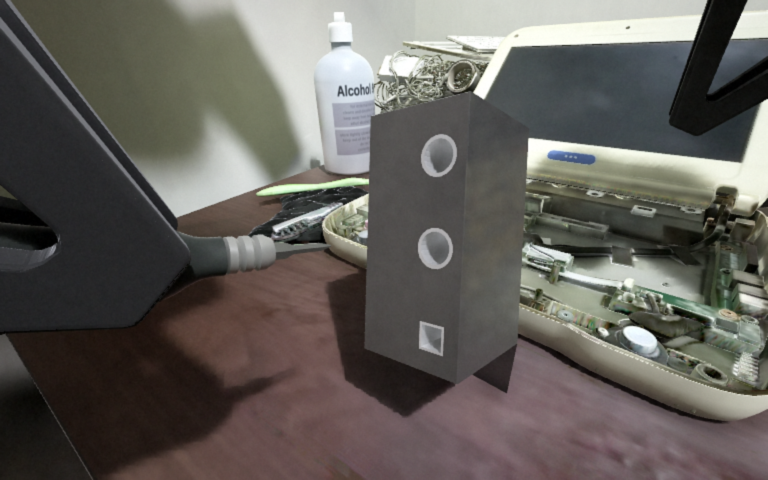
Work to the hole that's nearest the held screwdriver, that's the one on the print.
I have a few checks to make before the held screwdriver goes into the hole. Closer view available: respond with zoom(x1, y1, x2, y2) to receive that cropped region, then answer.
zoom(220, 100, 520, 400)
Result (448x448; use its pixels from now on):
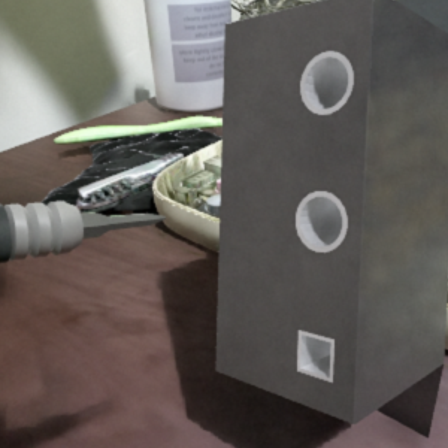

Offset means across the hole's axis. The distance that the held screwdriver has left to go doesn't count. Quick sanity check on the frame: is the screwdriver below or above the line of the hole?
Above

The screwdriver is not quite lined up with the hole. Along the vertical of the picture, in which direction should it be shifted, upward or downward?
Downward

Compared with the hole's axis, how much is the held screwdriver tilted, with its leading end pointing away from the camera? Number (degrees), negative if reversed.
-10

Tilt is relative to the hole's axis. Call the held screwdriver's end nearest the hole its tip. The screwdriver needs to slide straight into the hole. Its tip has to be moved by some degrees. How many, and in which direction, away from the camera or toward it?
10 degrees, away from the camera.

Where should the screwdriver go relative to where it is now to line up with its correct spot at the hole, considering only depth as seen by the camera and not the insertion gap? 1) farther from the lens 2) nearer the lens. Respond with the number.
2

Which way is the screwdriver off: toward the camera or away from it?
Away from the camera, 7.6 mm.

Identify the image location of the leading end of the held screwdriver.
(164, 217)

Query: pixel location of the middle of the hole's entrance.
(320, 221)

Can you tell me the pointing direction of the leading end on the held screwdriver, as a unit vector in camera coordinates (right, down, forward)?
[0.78, -0.07, 0.62]

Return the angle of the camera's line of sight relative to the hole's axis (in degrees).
33

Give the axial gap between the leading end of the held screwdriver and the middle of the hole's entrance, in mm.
35.0

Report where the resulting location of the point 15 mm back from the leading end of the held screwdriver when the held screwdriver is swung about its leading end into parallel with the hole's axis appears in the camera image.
(83, 221)

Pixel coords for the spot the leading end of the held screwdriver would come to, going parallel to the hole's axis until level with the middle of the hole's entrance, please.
(290, 211)
